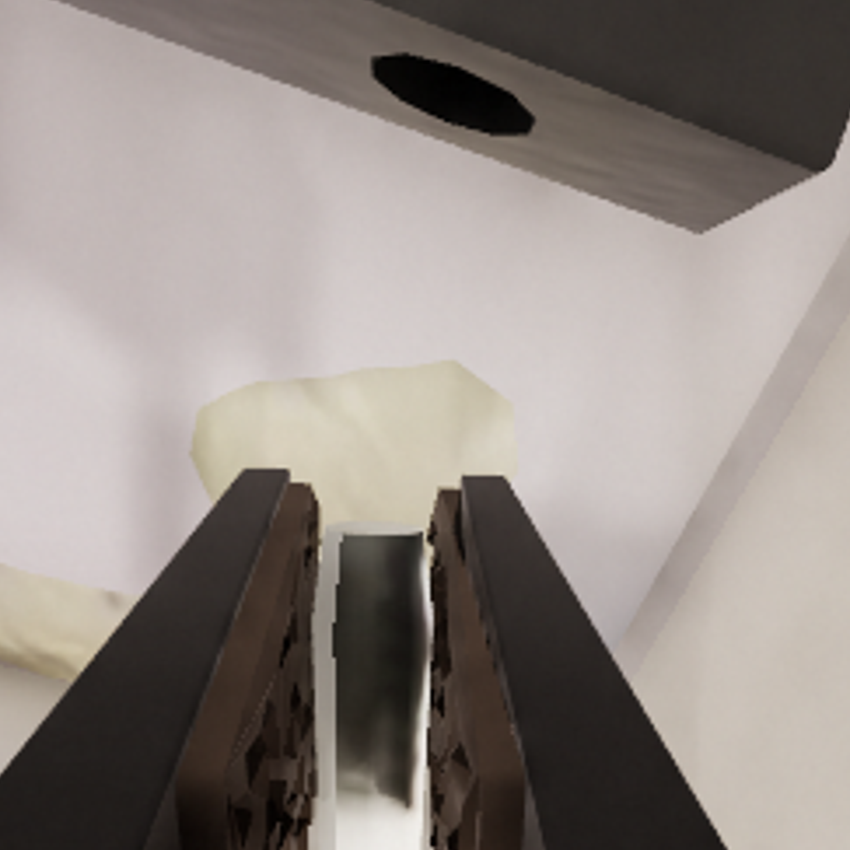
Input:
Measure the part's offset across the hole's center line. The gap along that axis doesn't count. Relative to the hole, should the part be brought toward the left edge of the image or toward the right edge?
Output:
It should be brought toward the left edge.

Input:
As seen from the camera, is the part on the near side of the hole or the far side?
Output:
far

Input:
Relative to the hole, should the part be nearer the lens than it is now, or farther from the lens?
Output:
Nearer

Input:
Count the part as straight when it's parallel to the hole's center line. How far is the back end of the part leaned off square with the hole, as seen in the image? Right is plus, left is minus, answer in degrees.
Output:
14°

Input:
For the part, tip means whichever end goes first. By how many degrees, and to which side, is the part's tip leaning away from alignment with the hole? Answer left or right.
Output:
14 degrees, left

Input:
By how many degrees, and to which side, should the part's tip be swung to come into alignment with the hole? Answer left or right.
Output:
14 degrees, right
